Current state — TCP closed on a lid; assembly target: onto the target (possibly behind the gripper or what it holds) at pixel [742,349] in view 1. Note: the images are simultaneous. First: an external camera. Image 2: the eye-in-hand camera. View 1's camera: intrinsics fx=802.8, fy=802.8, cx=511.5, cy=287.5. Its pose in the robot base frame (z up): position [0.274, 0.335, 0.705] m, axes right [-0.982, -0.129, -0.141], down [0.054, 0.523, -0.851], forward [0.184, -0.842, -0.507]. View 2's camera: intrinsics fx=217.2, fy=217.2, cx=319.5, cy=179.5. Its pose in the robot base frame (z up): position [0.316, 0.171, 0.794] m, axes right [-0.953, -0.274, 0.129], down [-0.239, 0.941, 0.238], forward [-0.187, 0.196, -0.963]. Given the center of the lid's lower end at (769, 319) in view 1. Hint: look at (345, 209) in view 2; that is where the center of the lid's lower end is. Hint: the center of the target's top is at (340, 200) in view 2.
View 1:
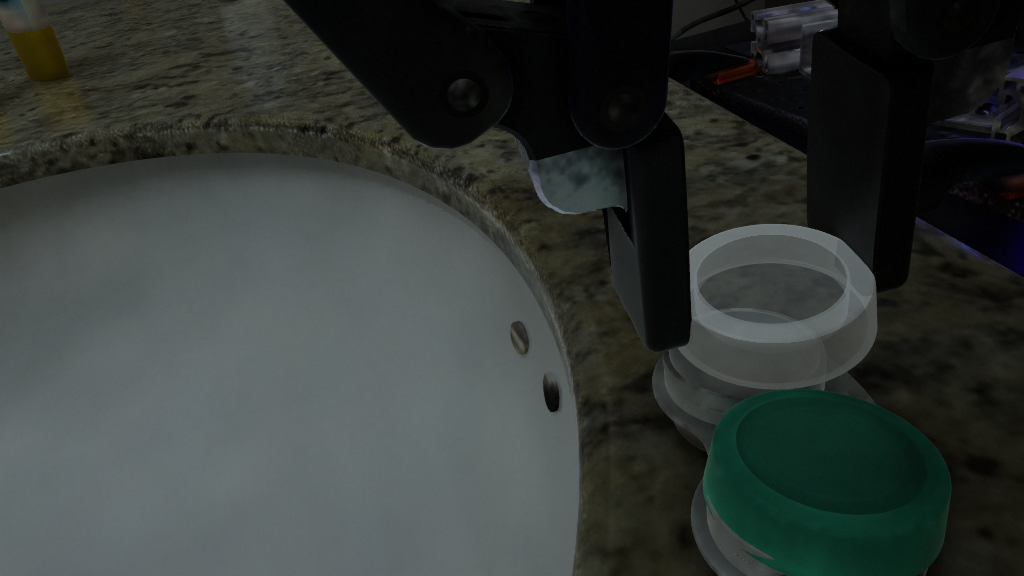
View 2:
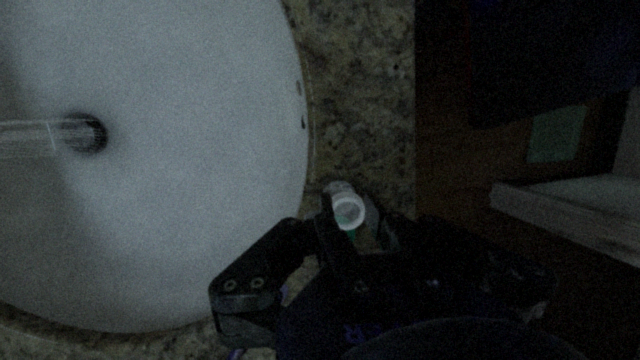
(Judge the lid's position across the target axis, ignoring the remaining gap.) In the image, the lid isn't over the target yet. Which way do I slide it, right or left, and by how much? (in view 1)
Left, 4.2 mm

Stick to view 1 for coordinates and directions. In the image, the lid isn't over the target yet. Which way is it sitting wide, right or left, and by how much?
Right, 4.2 mm

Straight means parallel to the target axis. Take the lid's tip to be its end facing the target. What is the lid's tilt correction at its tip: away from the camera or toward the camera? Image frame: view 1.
The tip needs 7° toward the camera.

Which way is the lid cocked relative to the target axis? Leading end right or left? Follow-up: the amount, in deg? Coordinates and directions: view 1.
1° right

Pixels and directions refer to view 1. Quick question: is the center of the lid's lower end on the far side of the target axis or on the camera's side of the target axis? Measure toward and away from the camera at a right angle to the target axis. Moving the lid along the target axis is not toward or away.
camera's side

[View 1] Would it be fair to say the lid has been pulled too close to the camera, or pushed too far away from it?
pulled

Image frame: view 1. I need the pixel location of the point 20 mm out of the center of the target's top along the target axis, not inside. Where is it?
(743, 247)

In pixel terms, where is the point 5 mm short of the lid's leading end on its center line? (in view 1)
(769, 295)

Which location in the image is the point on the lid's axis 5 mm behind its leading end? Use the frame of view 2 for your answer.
(346, 212)

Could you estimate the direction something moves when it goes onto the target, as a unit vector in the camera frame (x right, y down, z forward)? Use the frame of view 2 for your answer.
[-0.13, -0.24, 0.96]

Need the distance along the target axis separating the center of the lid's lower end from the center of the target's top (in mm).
8.7

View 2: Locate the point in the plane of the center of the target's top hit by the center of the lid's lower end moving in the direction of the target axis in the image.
(342, 205)

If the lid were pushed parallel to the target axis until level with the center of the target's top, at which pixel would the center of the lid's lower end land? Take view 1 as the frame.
(768, 362)
